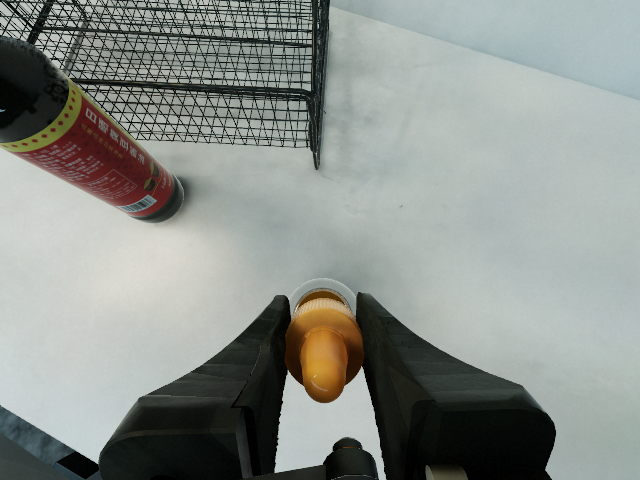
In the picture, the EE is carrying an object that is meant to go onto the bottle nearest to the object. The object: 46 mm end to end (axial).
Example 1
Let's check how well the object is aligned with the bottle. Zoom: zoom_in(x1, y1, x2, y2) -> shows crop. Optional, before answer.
zoom_in(220, 250, 390, 420)
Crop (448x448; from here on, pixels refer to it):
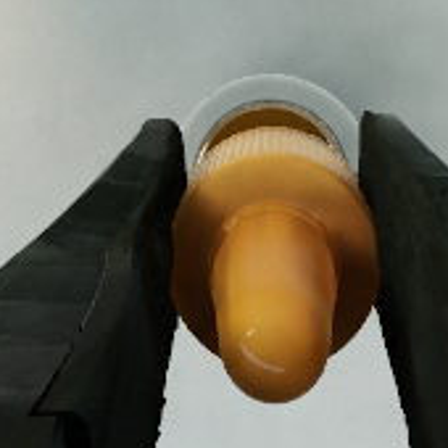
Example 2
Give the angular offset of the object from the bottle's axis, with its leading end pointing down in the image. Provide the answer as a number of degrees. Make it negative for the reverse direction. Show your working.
Leading end at x=273, y=221
30 mm back along its center line: x=274, y=297
If it were straight, that would be at x=273, y=236
The difference has a component of 61.9 px down in the image
At about 8.81 px/mm, that's 61.9 / 8.81 = 7.0 mm
Its back end leans asin(7.0 / 30) = 13° that way, so its leading end points up in the image
Final answer: -13
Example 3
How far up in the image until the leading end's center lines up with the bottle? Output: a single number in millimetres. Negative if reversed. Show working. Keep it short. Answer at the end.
Leading end at x=273, y=221, bottle at x=269, y=179
Gap along the axis ≈ 10.7 mm
Pushed straight on, it lands at x=273, y=217
Its miss has a component of 38.7 px down in the image
Scale that way ≈ 5.87 px/mm
Offset = 38.7 / 5.87 = 6.6 mm
Final answer: 6.6
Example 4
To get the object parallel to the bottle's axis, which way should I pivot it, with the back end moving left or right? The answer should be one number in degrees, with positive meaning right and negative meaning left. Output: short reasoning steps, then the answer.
Leading end at x=273, y=221
30 mm back along its center line: x=274, y=297
If it were straight, that would be at x=273, y=236
The difference has a component of 0.7 px right
At about 8.21 px/mm, that's 0.7 / 8.21 = 0.1 mm
Its back end leans asin(0.1 / 30) = 0° that way
Final answer: 0
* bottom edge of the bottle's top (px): x=270, y=254
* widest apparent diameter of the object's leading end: 192 px
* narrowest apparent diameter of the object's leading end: 188 px
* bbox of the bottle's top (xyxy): [200, 108, 339, 253]
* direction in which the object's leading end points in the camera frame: [0.01, 0.04, 1.00]
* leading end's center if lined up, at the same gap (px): x=269, y=179
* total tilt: 14°
